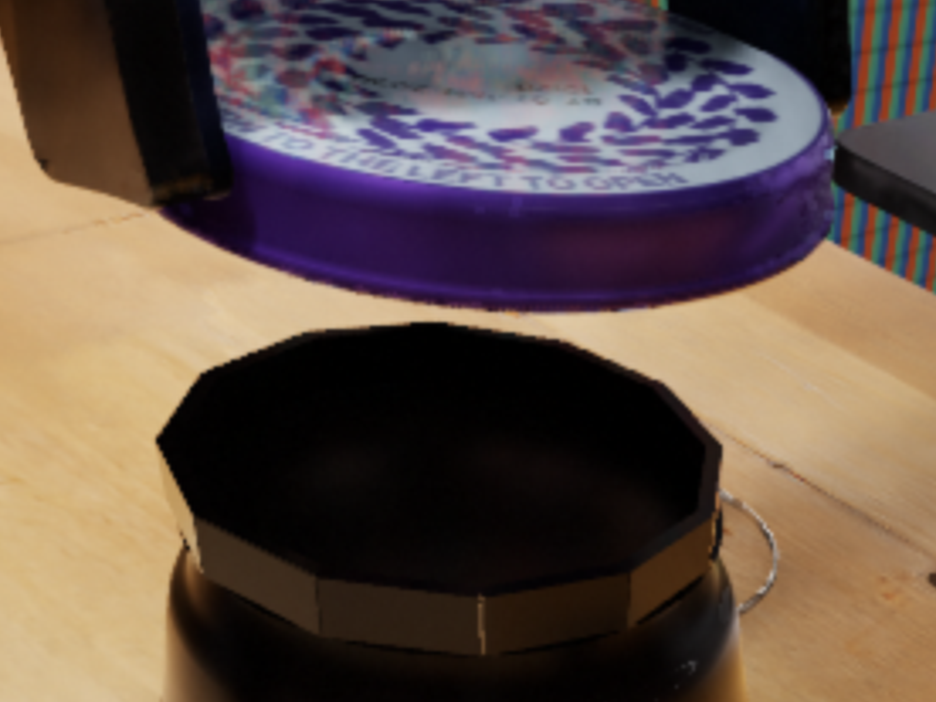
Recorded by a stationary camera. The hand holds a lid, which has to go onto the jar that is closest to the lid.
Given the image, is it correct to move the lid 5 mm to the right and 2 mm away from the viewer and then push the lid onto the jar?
No. That move goes the wrong way. Shift the lid 5 mm to the left and 2 mm away from the viewer. Then guide it straight on.
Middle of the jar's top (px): (456, 442)
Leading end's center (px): (495, 168)
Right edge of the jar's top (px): (725, 456)
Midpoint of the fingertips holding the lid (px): (506, 214)
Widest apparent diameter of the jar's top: 564 px
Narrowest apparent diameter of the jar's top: 270 px
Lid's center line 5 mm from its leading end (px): (493, 115)
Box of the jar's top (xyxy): [158, 320, 722, 593]
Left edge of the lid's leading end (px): (118, 138)
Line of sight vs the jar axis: 61°
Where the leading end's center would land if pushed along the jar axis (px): (499, 455)
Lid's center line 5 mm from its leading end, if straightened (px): (494, 115)
